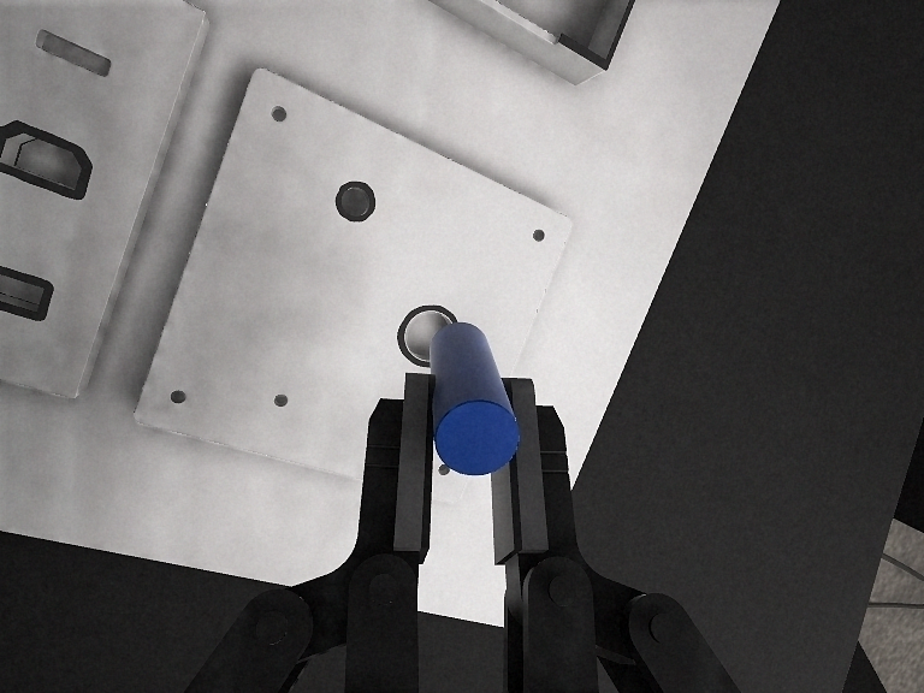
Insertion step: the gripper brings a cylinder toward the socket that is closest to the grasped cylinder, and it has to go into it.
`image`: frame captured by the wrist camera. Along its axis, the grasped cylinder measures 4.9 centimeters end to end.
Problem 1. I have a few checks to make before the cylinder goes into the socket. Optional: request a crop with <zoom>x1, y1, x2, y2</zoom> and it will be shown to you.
<zoom>360, 280, 590, 510</zoom>
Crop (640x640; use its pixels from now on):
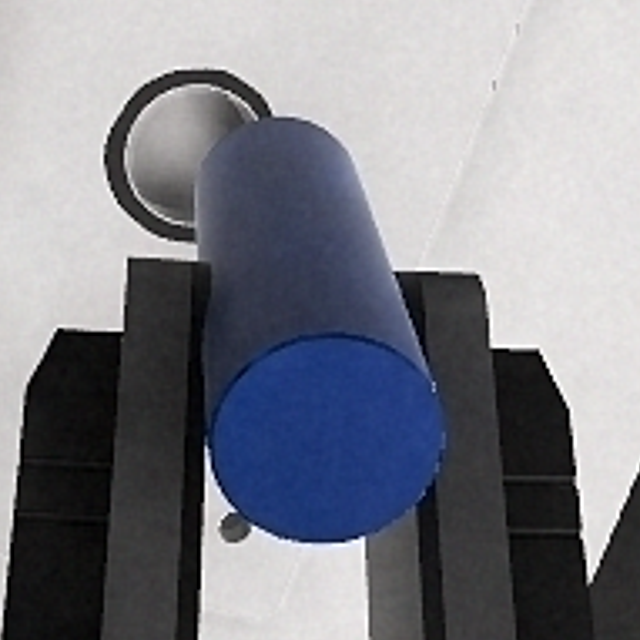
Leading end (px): (277, 194)
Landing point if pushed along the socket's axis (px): (188, 129)
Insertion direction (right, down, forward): [-0.27, -0.19, 0.94]
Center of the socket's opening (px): (196, 156)
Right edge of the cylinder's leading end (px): (359, 195)
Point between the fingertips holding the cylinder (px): (291, 388)
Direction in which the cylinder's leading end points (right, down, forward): [-0.07, -0.33, 0.94]
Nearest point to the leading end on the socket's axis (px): (286, 227)
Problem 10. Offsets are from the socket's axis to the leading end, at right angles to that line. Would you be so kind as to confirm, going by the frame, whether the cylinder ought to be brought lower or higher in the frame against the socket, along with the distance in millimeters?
Lower, 3.3 mm
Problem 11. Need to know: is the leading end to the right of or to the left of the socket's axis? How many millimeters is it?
Left, 0.9 mm
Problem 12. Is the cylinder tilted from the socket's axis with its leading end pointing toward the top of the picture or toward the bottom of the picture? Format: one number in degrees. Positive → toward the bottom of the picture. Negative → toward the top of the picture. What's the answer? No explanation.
-8.2
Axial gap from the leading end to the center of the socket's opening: 39.9 mm
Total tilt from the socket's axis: 14.0°
